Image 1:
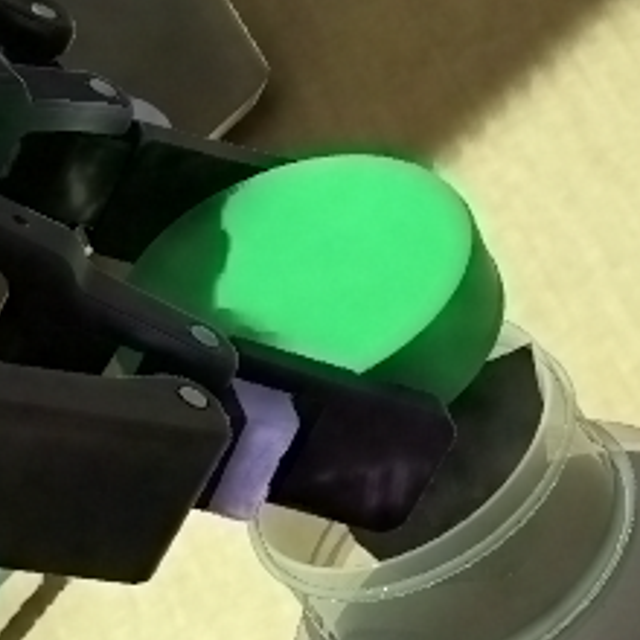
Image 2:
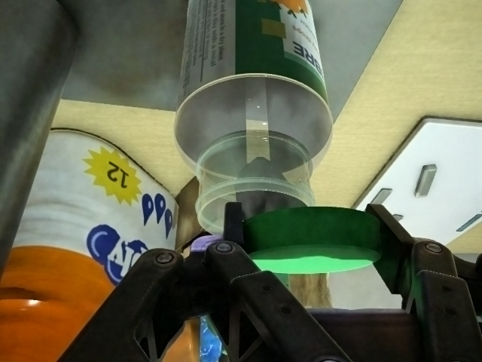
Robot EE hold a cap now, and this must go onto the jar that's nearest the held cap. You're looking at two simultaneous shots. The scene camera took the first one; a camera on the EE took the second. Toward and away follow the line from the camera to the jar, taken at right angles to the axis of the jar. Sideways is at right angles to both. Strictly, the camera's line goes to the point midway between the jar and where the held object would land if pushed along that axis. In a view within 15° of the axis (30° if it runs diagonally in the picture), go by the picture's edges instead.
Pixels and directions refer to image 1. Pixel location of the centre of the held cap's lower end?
(318, 343)
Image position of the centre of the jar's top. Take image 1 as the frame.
(395, 440)
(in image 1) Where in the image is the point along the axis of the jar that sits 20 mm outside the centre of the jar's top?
(335, 350)
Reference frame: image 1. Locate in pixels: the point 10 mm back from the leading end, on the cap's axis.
(297, 294)
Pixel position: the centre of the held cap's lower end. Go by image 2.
(306, 229)
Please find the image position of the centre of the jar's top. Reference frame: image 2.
(255, 219)
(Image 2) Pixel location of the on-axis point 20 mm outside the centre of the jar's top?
(256, 262)
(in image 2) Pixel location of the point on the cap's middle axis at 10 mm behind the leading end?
(308, 252)
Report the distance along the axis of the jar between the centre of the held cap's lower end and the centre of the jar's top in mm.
6.7 mm
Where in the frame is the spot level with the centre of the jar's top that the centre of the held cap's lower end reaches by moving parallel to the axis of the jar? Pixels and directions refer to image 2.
(305, 215)
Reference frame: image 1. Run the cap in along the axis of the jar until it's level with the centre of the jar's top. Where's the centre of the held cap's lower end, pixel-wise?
(337, 372)
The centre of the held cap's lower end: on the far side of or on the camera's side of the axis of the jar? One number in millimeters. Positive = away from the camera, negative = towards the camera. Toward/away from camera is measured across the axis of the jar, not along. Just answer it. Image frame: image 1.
+21.9
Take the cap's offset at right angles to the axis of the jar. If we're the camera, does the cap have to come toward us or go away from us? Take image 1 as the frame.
toward us
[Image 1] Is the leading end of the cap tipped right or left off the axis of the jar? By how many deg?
Left, 9 deg
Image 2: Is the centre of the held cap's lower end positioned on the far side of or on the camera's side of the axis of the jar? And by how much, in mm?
Camera's side, 0.7 mm
